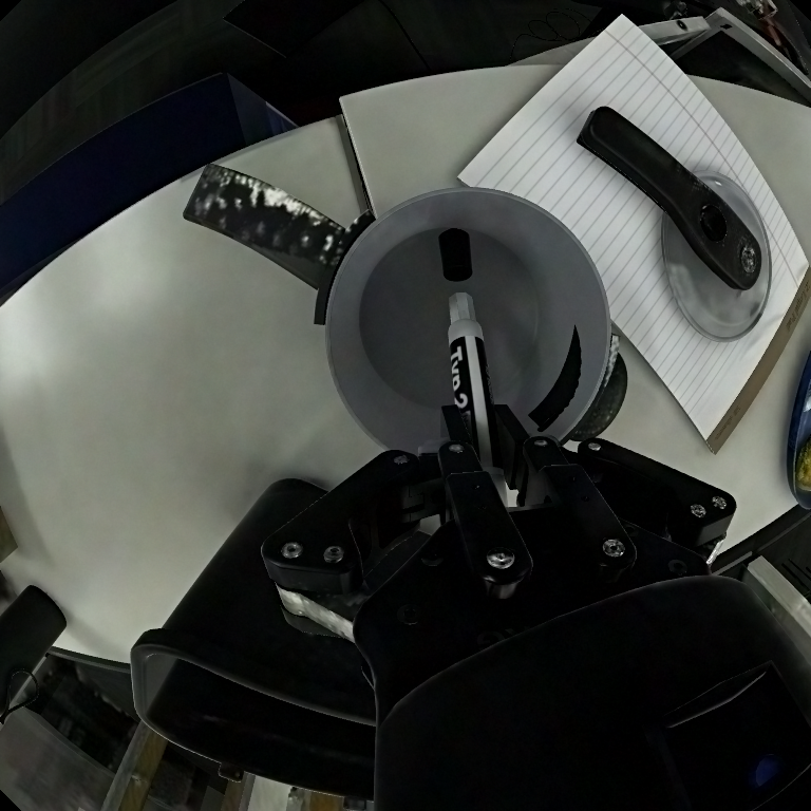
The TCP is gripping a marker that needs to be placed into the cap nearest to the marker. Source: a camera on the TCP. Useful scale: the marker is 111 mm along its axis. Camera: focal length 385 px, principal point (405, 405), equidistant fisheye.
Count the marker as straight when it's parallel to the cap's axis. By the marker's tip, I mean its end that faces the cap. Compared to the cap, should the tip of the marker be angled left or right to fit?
Right.

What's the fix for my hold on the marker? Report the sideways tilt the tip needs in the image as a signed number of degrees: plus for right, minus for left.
2.3°

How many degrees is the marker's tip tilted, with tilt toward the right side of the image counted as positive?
-2.3°

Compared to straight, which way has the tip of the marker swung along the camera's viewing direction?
Away from the camera

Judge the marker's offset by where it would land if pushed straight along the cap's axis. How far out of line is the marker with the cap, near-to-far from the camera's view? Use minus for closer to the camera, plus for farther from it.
+3.7 mm
